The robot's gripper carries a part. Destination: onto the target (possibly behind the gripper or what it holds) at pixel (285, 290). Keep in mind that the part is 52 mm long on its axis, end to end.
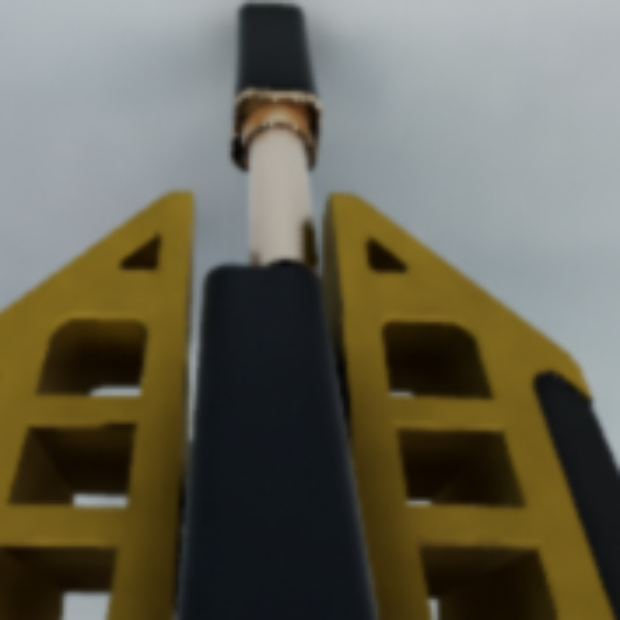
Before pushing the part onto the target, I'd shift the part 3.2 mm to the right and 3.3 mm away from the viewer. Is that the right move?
Not yet. That move goes the wrong way. Tilt the part's tail end 8° away from the viewer, pivoting on its leading end. Move the part 3.2 mm to the right and 3.3 mm toward the viewer. Then push it straight on.

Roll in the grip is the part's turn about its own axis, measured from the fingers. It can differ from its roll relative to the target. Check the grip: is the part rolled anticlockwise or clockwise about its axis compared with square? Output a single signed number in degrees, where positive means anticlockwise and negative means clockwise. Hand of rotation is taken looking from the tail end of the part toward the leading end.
1
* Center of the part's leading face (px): [261, 319]
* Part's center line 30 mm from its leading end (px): [269, 516]
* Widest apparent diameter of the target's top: 74 px
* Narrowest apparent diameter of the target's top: 62 px
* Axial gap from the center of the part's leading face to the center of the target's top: 1.2 mm
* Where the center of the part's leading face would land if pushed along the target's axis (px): [261, 313]
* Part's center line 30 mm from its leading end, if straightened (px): [265, 553]
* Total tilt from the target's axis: 8°
